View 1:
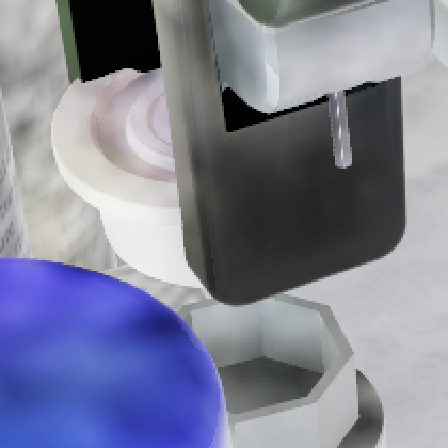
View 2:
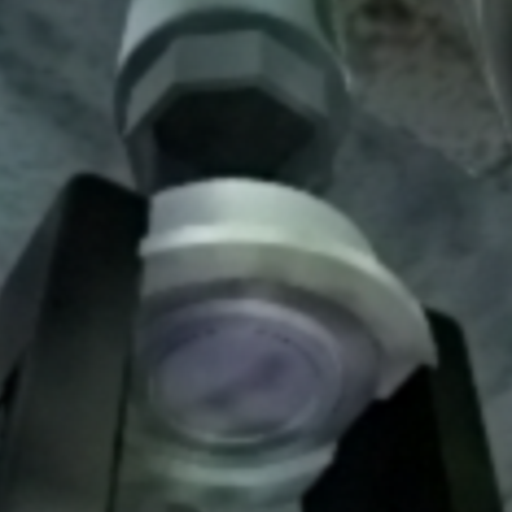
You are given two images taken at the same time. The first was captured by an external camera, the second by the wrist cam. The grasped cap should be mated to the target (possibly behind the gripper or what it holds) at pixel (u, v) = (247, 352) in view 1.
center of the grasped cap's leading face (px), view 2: (231, 295)
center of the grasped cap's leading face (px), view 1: (237, 204)
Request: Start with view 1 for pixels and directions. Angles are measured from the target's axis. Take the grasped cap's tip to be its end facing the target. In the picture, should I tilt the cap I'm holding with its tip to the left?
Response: Yes
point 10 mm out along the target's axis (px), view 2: (229, 221)
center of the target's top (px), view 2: (230, 162)
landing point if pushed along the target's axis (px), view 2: (233, 172)
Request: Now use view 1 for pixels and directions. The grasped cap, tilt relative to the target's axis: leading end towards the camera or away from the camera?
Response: away
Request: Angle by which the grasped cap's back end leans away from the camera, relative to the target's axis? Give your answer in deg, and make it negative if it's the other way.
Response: -2
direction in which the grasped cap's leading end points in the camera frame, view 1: [0.18, 0.77, 0.62]
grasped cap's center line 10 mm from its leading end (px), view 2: (234, 368)
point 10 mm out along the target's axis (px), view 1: (239, 281)
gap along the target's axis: 19.2 mm
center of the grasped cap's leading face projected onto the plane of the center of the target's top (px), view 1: (253, 343)
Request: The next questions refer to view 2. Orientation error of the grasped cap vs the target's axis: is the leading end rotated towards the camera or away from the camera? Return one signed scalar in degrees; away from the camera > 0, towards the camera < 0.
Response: 4
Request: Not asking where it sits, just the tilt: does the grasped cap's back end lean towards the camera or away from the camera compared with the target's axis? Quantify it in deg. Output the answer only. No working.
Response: towards, 4 deg
